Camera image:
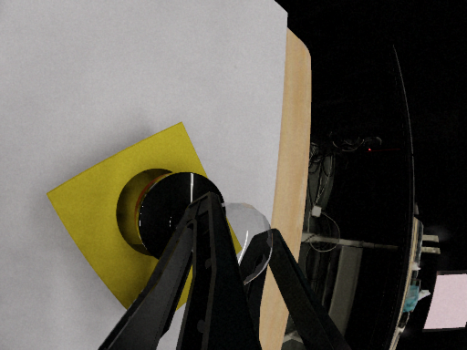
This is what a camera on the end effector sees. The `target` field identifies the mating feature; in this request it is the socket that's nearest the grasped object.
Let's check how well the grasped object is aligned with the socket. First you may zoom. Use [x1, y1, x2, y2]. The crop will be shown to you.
[40, 70, 310, 340]
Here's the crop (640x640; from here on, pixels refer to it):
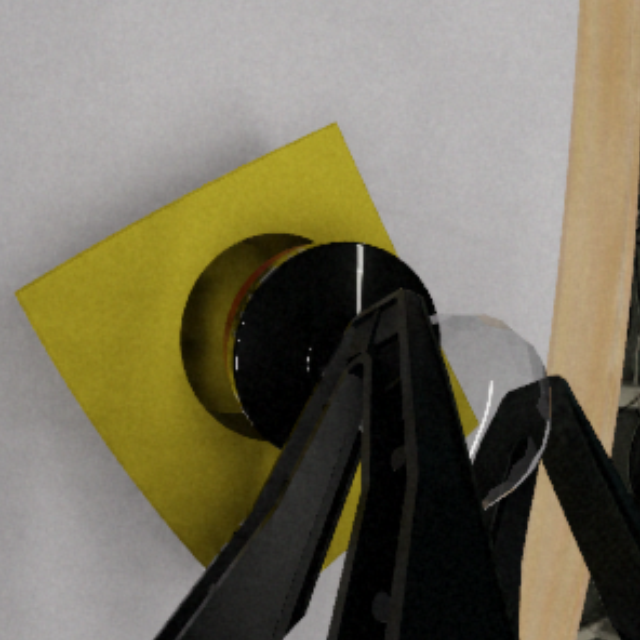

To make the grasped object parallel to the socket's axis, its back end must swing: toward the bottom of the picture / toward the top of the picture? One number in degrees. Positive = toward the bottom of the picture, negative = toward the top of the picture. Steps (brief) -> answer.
Leading end at (319, 342)
50 mm back along its center line: (427, 400)
If it were straight, that would be at (448, 364)
The difference has a component of 38.7 px toward the bottom of the picture
At about 5.61 px/mm, that's 38.7 / 5.61 = 6.9 mm
Its back end leans asin(6.9 / 50) = 8° that way, so its leading end points toward the top of the picture
Final answer: -8

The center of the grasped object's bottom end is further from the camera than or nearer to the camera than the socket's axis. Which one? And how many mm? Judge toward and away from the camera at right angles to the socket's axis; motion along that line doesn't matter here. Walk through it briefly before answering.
Leading end at (319, 342), socket at (282, 338)
Gap along the axis ≈ 5.1 mm
Pushed straight in, it lands at (310, 340)
Its miss has a component of 28.1 px further from the camera
Scale that way ≈ 3.54 px/mm
Offset = 28.1 / 3.54 = 7.9 mm
Final answer: 7.9 mm further

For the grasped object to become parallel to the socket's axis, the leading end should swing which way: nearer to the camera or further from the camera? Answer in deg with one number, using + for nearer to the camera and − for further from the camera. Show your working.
Leading end at (319, 342)
50 mm back along its center line: (427, 400)
If it were straight, that would be at (448, 364)
The difference has a component of 12.9 px nearer to the camera
At about 4.34 px/mm, that's 12.9 / 4.34 = 3.0 mm
Its back end leans asin(3.0 / 50) = 3° that way, so its leading end points further from the camera
Final answer: 3
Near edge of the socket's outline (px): (182, 316)
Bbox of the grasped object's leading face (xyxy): [222, 243, 403, 435]
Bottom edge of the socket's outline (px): (265, 441)
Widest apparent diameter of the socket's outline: 209 px
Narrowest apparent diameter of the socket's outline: 189 px
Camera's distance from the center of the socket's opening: 14.5 cm
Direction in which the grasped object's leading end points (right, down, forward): [-0.58, -0.07, 0.81]
